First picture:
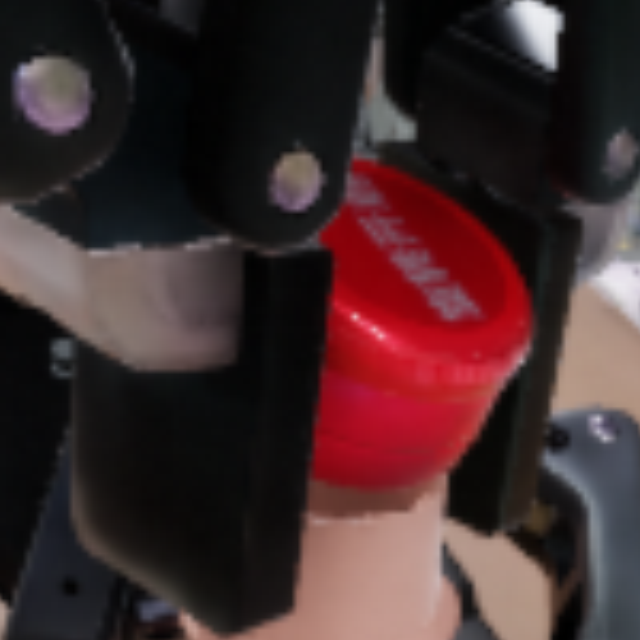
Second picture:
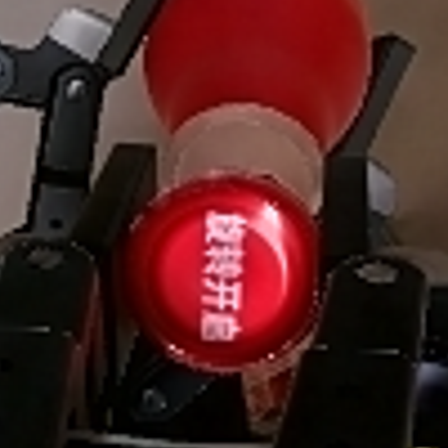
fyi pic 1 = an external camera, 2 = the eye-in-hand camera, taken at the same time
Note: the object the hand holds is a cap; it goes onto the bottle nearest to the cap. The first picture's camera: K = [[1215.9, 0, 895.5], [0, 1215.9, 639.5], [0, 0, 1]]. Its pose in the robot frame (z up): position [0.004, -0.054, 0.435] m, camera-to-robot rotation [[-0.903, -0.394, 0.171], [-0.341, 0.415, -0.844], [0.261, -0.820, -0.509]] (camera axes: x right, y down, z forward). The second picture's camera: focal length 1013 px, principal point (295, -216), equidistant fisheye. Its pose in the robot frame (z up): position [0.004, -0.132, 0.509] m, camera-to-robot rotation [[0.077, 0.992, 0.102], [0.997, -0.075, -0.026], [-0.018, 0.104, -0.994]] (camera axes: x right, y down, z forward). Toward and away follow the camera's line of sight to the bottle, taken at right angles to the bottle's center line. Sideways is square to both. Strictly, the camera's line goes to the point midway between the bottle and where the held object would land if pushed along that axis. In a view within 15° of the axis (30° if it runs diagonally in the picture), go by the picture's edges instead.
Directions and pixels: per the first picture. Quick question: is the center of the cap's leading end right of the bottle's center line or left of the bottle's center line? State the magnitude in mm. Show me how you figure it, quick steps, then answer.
Leading end at (332, 385), bottle at (328, 464)
Gap along the axis ≈ 9.1 mm
Pushed straight on, it lands at (330, 464)
Its miss has a component of 2.0 px right
Scale that way ≈ 10.39 px/mm
Offset = 2.0 / 10.39 = 0.2 mm
=> 0.2 mm right
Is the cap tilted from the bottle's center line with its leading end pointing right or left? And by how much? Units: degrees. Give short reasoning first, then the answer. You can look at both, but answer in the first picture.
Leading end at (332, 385)
10 mm back along its center line: (368, 317)
If it were straight, that would be at (335, 291)
The difference has a component of 34.0 px right
At about 11.23 px/mm, that's 34.0 / 11.23 = 3.0 mm
Its rear end leans asin(3.0 / 10) = 17° that way, so its leading end points left
=> 17 degrees left
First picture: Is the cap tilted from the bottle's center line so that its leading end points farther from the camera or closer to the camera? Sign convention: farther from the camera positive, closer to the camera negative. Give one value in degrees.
20
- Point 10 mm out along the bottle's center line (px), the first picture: (330, 376)
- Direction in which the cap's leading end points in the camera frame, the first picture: [-0.62, 0.55, 0.57]
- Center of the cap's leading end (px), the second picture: (232, 260)
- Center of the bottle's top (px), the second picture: (237, 231)
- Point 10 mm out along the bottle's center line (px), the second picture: (232, 264)
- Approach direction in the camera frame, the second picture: [0.02, -0.10, 0.99]
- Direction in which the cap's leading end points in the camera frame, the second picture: [0.01, 0.34, 0.94]
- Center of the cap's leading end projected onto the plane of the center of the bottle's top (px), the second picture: (236, 230)
